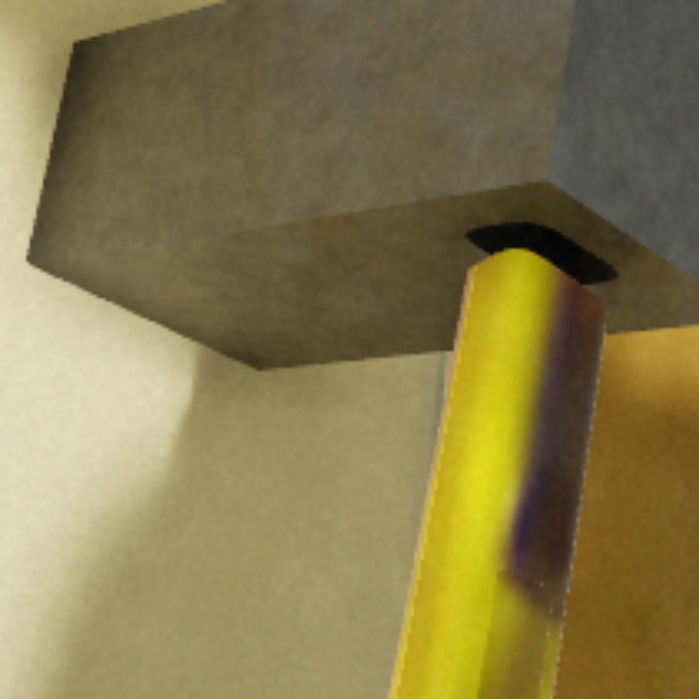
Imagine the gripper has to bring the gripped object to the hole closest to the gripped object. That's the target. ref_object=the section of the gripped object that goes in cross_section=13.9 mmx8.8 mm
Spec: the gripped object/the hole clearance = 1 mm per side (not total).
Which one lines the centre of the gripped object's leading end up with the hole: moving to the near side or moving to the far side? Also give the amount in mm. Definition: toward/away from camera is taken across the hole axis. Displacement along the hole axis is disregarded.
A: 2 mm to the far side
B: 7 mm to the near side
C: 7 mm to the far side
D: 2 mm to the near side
A
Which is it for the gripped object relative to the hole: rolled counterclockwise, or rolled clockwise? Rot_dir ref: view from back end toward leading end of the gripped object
counterclockwise
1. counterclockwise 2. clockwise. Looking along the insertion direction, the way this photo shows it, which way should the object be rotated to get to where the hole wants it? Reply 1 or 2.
2
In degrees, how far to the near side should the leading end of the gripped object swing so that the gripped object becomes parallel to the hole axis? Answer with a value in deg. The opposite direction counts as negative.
+15
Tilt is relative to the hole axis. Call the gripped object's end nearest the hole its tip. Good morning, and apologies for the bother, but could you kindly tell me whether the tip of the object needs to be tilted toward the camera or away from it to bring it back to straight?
Toward
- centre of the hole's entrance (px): [543, 255]
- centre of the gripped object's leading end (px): [541, 276]
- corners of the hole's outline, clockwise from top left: [452, 231], [538, 218], [631, 279], [547, 289]
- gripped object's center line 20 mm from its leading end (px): [512, 450]
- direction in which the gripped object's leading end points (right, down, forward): [0.13, -0.88, 0.47]
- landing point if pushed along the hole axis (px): [545, 247]
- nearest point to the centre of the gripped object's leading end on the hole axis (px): [538, 285]
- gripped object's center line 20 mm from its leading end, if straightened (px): [510, 471]
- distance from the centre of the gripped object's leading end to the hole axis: 2 mm
